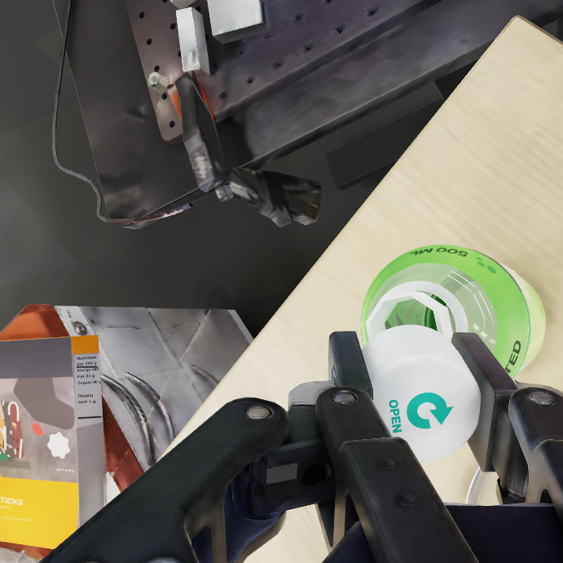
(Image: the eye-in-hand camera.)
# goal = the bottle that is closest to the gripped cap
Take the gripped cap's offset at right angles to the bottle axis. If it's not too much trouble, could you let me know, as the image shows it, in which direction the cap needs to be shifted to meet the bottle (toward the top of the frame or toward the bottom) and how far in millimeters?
Toward the top of the frame, 11.6 mm
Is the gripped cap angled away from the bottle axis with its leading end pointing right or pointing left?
left
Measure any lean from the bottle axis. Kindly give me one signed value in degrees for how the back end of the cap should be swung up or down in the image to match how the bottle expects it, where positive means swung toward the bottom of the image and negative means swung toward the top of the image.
-19°
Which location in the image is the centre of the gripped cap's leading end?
(406, 375)
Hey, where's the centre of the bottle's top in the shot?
(403, 330)
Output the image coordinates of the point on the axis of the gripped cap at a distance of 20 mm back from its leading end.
(421, 410)
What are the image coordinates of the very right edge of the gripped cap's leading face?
(461, 367)
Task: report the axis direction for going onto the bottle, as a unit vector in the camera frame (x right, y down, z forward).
[0.43, 0.01, 0.90]
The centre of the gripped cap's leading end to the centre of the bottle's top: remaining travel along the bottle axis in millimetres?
Can't tell exactly from nearly end-on: roughly 3 to 22 mm. A look from the side would help.
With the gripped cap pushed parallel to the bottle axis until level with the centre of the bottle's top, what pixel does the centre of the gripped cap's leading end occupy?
(421, 369)
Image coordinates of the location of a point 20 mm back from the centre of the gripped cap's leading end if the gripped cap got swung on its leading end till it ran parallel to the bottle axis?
(386, 382)
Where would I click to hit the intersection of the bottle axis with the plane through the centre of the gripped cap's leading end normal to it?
(386, 332)
